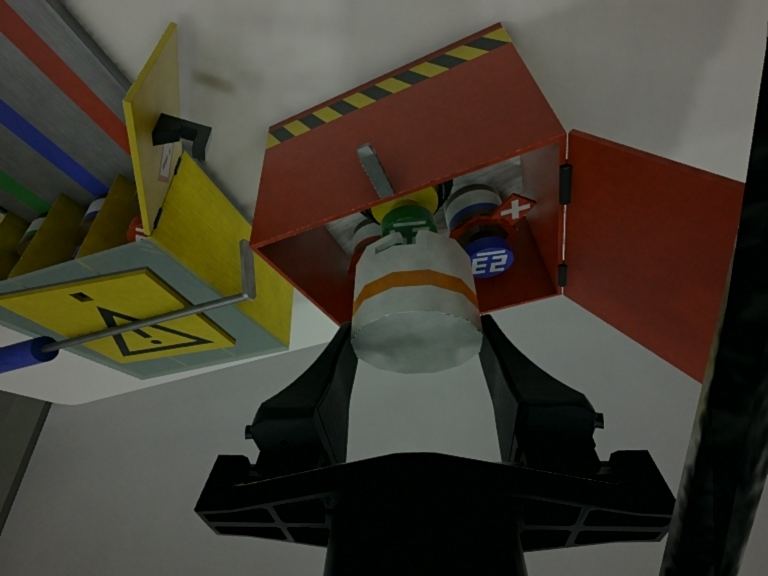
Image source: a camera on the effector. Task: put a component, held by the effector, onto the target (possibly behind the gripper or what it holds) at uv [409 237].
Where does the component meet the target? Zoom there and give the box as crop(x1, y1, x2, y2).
crop(280, 160, 520, 400)
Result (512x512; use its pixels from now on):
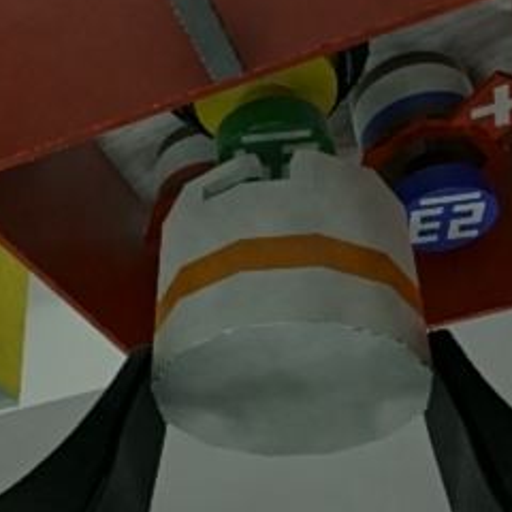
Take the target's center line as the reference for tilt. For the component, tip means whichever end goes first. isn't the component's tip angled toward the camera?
no
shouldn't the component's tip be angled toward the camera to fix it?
yes
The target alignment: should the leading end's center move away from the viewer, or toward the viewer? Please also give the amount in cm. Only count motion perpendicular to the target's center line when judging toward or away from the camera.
Toward, 0.50 cm
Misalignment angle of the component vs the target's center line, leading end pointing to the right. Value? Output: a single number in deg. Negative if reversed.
4
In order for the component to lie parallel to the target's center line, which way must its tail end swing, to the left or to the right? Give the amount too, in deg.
Right, 4°
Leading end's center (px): [283, 236]
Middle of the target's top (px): [276, 165]
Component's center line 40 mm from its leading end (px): [290, 367]
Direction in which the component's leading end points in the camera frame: [0.01, -0.80, 0.61]
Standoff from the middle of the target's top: 2.05 cm
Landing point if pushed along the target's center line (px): [275, 177]
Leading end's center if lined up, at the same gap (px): [285, 224]
